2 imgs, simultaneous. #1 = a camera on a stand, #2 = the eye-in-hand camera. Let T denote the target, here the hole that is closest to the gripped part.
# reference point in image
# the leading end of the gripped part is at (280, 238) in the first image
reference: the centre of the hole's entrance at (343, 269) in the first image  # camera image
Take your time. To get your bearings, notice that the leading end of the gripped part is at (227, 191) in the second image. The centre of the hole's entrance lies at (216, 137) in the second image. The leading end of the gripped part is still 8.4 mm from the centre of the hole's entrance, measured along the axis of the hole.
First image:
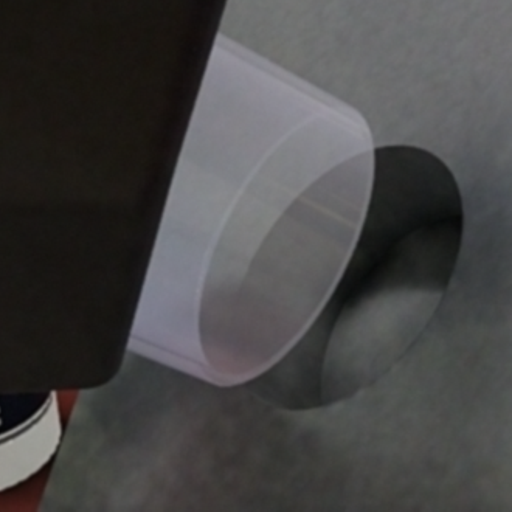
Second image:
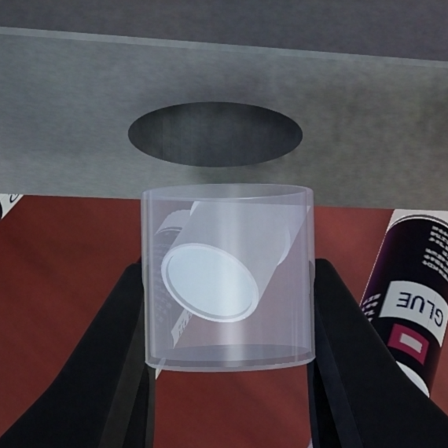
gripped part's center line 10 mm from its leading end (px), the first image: (179, 191)
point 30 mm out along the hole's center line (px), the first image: (98, 82)
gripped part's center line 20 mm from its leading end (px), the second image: (230, 328)
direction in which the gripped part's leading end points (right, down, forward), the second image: [-0.02, -1.00, 0.01]
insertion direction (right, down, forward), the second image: [-0.03, -0.97, 0.24]
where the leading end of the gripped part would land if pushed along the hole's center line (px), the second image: (227, 137)
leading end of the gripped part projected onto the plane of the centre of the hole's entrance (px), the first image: (342, 285)
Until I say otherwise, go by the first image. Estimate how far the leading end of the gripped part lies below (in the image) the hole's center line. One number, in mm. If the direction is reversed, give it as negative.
1.2
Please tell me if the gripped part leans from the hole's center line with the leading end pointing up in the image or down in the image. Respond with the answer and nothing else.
up
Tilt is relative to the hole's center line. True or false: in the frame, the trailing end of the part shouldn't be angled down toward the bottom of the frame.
True
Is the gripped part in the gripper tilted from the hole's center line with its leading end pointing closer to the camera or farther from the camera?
closer
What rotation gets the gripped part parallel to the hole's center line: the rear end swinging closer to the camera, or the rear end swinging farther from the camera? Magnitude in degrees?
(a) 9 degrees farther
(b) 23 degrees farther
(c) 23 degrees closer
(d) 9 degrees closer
d
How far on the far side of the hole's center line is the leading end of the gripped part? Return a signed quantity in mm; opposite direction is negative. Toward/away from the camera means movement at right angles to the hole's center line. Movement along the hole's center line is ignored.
-1.2
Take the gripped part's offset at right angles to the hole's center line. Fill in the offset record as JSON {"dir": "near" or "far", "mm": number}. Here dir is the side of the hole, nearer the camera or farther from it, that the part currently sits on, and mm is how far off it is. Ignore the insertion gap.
{"dir": "near", "mm": 1.2}
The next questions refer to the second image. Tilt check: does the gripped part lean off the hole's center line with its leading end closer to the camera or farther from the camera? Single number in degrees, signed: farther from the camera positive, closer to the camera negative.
-13
